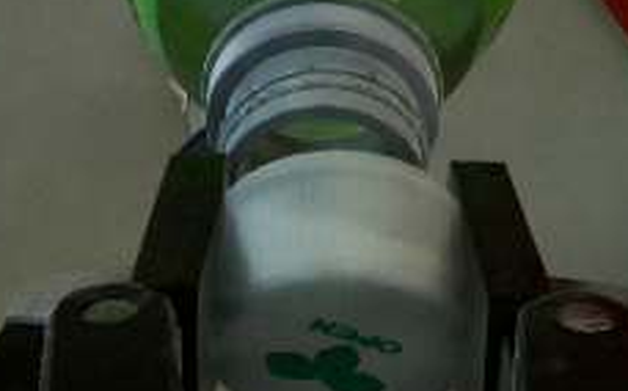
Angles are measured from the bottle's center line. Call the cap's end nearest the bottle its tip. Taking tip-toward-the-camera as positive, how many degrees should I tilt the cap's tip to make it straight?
-8 degrees
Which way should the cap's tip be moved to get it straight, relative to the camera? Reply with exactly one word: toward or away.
away
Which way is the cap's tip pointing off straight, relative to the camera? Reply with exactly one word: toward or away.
toward
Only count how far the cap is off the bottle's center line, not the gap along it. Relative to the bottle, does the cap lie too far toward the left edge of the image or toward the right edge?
It lies too far toward the right edge.
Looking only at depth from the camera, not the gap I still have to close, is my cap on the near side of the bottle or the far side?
It's on the near side.
